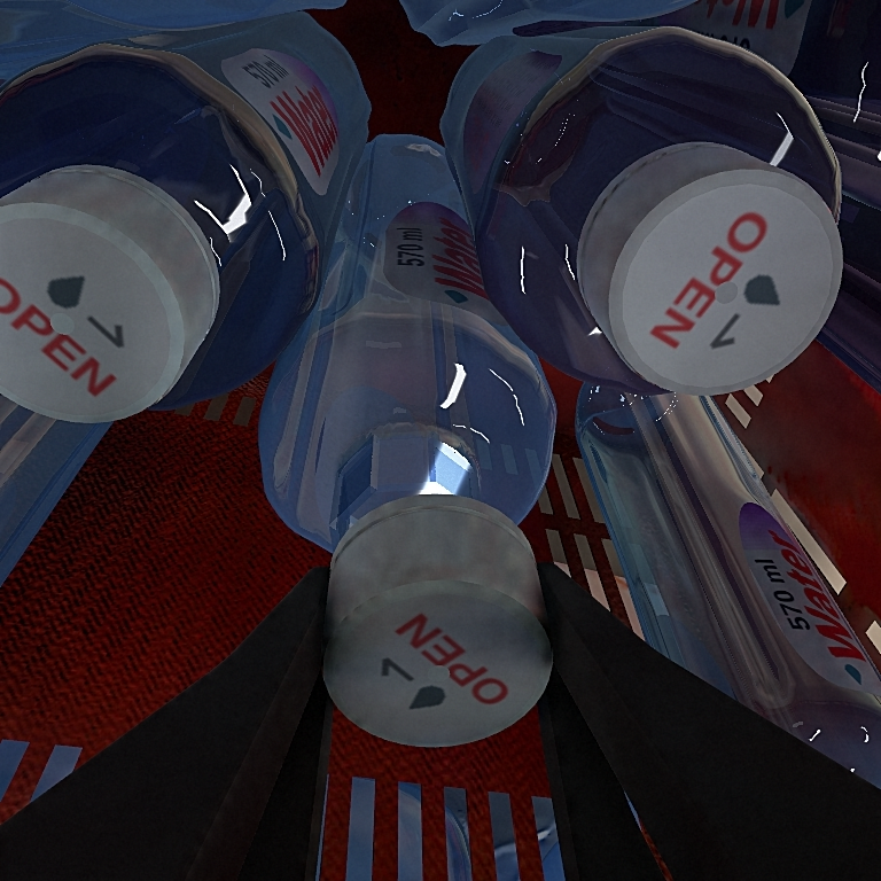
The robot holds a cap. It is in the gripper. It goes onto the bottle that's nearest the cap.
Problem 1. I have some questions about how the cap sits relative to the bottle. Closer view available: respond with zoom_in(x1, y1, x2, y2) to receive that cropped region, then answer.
zoom_in(190, 330, 600, 740)
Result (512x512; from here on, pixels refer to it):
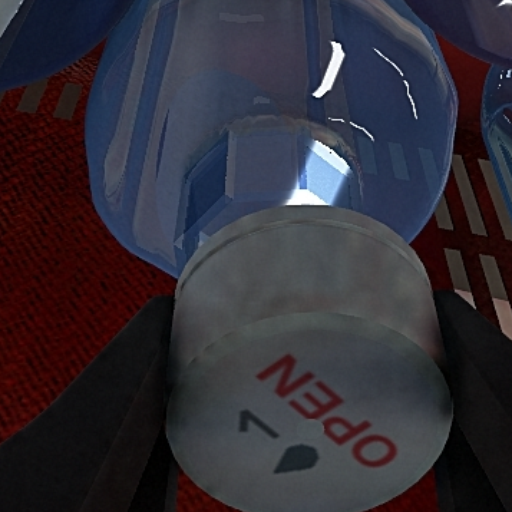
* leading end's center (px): [303, 310]
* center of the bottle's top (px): [272, 268]
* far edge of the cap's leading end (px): [305, 405]
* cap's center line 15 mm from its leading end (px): [308, 397]
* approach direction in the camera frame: [-0.04, -0.52, 0.85]
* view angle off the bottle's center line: 39.3°
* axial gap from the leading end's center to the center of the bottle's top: 7.9 mm
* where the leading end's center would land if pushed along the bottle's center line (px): [301, 269]

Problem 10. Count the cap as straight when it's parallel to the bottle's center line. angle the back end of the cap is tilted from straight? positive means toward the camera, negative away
+2.4°

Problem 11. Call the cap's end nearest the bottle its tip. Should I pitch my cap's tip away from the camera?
No.
